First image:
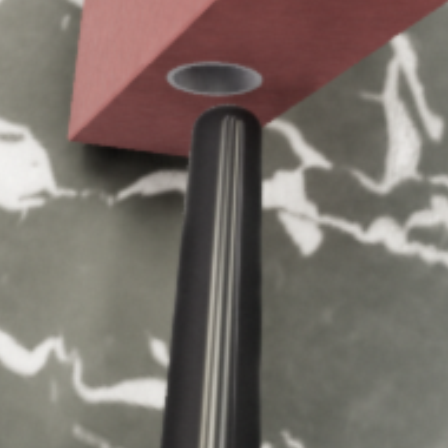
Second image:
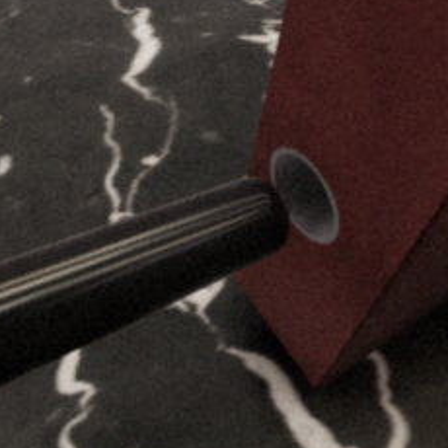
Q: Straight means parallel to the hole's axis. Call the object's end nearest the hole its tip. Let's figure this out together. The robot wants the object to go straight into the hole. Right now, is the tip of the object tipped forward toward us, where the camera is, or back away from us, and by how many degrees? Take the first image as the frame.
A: Back away from us, 7 degrees.
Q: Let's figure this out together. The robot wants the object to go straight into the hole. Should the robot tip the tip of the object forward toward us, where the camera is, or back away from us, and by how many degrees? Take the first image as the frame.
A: Forward toward us, 7 degrees.
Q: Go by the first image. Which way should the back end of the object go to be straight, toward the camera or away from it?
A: Away from the camera, by 7°.
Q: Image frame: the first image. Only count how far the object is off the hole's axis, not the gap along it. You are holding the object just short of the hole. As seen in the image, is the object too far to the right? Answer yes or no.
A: Yes
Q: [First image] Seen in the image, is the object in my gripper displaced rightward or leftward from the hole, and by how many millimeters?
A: Rightward, 2 mm
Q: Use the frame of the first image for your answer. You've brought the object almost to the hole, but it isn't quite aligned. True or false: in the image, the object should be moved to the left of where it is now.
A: True
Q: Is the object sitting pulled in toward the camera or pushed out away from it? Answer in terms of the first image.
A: Pulled in toward the camera, 2 mm.
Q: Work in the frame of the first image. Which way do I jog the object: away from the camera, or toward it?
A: away
